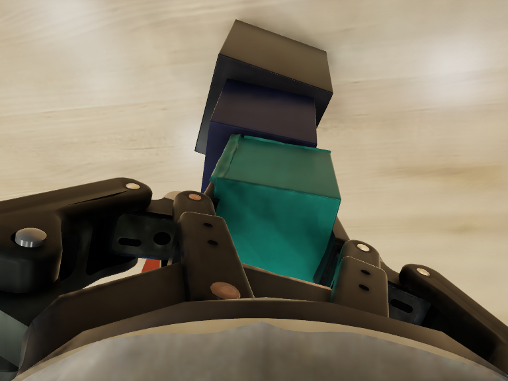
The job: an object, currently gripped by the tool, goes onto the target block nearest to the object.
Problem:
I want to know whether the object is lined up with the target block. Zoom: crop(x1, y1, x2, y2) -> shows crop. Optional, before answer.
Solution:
crop(170, 90, 420, 340)
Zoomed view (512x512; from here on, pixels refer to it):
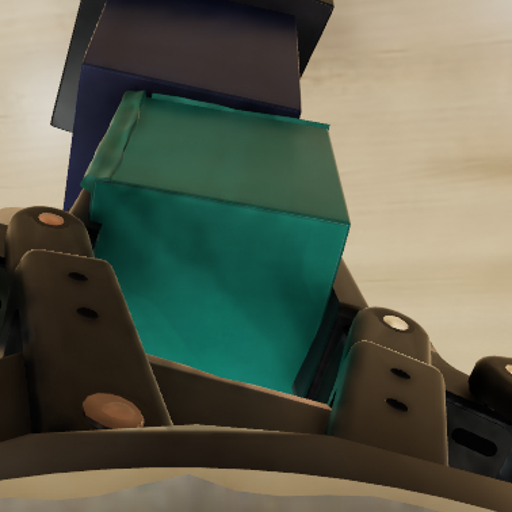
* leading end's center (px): [210, 195]
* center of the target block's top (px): [171, 176]
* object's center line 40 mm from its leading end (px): [199, 290]
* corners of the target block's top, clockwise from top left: [79, 62], [304, 111], [247, 271], [58, 231]
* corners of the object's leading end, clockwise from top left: [126, 86], [330, 122], [285, 293], [104, 261]
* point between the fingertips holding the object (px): [202, 249]
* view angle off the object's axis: 26 degrees
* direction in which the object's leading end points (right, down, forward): [0.09, -0.45, 0.89]
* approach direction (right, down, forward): [0.10, -0.62, 0.78]
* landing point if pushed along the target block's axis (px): [211, 182]
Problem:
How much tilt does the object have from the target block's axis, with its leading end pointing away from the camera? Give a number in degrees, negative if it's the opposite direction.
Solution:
12
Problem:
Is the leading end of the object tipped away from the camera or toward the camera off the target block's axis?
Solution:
away
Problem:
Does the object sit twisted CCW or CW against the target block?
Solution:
It sits twisted 3° CCW.
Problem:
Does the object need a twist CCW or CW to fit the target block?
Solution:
It needs a 3° twist CW.
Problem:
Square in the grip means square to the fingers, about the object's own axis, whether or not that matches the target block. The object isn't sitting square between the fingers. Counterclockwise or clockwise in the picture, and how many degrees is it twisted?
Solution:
Counterclockwise, 7°
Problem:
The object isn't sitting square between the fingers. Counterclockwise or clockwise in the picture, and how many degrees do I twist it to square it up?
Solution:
Clockwise, 7°
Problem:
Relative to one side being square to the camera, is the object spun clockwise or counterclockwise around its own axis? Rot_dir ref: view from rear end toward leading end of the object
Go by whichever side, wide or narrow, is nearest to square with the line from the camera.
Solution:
clockwise
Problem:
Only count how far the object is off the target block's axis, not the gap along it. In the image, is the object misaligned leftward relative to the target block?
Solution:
No
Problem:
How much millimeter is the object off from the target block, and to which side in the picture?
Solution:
9.6 mm to the right
